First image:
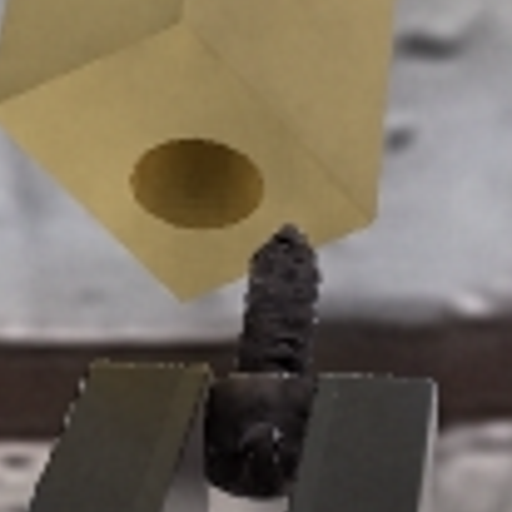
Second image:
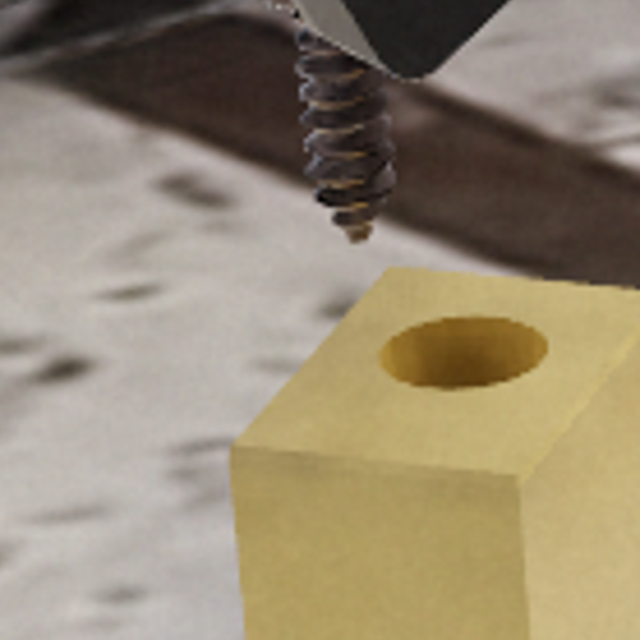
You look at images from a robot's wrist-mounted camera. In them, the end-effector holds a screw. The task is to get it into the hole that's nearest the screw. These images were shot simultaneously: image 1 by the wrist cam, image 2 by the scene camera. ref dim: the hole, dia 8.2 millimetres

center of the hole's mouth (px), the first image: (197, 184)
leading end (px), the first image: (288, 230)
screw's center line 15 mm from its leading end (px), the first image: (261, 438)
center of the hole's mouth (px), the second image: (463, 352)
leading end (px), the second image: (359, 237)
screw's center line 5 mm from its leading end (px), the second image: (351, 144)
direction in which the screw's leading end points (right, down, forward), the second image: [0.04, 0.89, 0.45]
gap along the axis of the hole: 4.6 mm
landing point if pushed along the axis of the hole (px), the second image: (367, 323)
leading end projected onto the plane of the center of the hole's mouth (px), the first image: (295, 171)
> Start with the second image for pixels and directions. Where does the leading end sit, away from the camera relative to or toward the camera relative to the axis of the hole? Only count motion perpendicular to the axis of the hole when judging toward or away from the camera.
away
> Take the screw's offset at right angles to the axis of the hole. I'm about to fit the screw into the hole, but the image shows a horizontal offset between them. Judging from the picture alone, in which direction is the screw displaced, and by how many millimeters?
Left, 4.6 mm.
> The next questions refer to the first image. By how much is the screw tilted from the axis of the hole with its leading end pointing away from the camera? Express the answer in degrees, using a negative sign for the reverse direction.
+0.5
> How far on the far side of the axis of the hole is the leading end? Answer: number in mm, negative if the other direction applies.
-2.2
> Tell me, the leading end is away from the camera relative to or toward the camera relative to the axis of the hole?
toward
